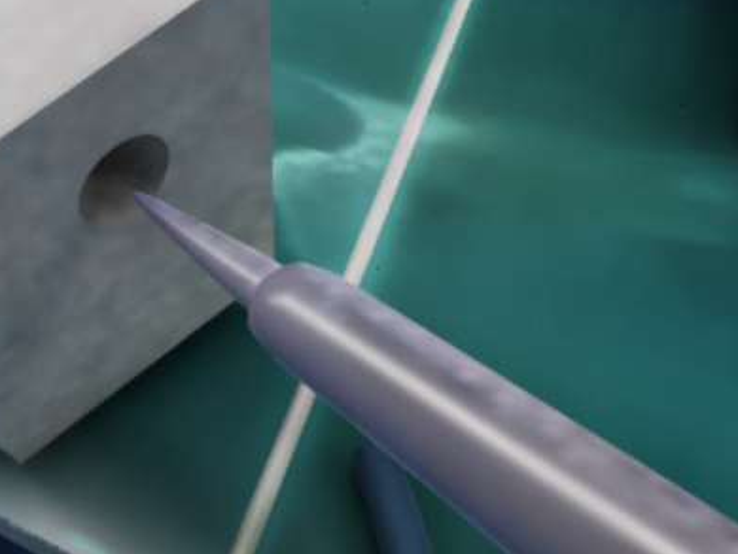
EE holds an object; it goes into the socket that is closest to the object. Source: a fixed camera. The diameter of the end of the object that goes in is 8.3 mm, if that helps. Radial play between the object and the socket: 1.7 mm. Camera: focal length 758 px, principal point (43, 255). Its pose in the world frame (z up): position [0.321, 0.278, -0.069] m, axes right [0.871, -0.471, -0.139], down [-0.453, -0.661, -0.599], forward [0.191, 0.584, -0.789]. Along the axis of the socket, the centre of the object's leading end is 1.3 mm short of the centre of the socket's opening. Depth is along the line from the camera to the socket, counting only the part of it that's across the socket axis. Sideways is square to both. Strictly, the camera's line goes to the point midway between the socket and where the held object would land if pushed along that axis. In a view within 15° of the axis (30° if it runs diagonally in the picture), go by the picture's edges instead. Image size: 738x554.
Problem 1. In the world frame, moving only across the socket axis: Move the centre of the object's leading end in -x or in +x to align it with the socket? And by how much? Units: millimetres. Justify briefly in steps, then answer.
Move down in the image ≈ -0.2 mm, along [-0.89, -0.07, -0.45]
Move away from the camera ≈ -0.1 mm, along [0.44, 0.03, -0.90]
x: -0.2 × -0.89 + -0.1 × 0.44 = 0.1 mm
Final answer: +x, 0.1 mm
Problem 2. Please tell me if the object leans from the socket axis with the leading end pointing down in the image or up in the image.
Down
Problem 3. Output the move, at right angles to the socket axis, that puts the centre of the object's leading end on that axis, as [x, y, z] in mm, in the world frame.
[0.1, 0.0, 0.2]
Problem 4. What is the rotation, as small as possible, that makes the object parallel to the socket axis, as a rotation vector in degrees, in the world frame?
[15, 1, 1]
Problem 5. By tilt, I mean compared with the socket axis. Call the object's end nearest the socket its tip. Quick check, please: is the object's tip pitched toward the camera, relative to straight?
No
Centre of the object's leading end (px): (131, 191)
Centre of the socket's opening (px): (124, 182)
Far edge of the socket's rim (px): (146, 203)
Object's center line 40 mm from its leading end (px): (484, 445)
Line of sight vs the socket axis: 56°
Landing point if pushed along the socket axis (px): (123, 184)
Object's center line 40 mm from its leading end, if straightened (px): (464, 508)
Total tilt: 15°
